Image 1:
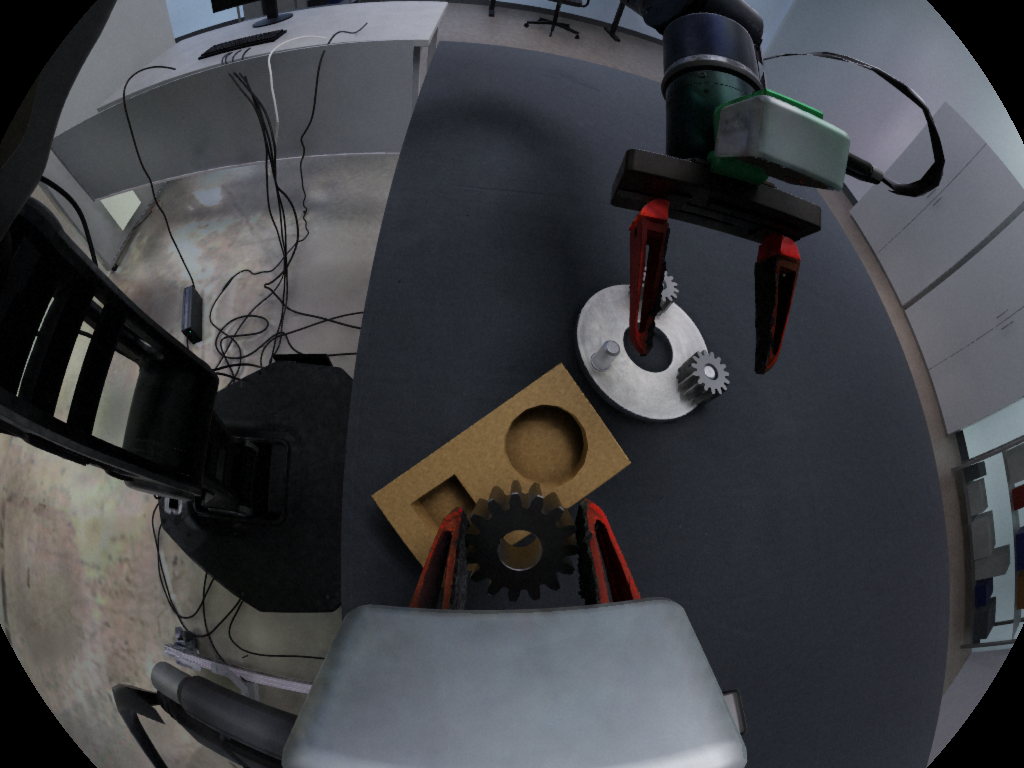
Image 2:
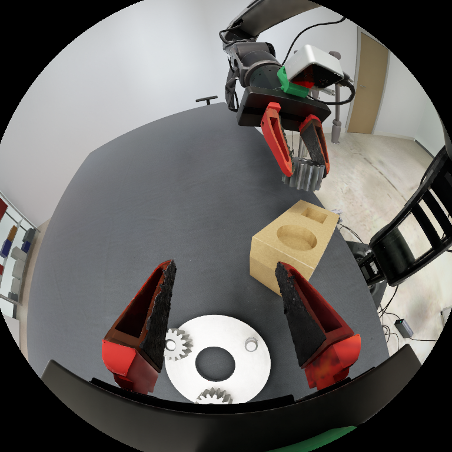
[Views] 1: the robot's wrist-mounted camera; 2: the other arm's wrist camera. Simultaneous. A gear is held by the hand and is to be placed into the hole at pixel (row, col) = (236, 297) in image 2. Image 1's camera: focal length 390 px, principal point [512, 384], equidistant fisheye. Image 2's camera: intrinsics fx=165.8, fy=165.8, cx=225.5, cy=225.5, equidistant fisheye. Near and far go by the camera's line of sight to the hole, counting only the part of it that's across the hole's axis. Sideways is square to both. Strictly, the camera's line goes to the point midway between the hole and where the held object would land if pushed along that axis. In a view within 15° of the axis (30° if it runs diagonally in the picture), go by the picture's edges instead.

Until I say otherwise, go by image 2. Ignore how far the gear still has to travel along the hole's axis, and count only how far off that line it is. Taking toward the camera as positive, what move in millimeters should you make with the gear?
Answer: 32 mm

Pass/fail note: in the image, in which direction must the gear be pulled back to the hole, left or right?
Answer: Right

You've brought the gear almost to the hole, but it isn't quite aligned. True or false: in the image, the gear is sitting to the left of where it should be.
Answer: True
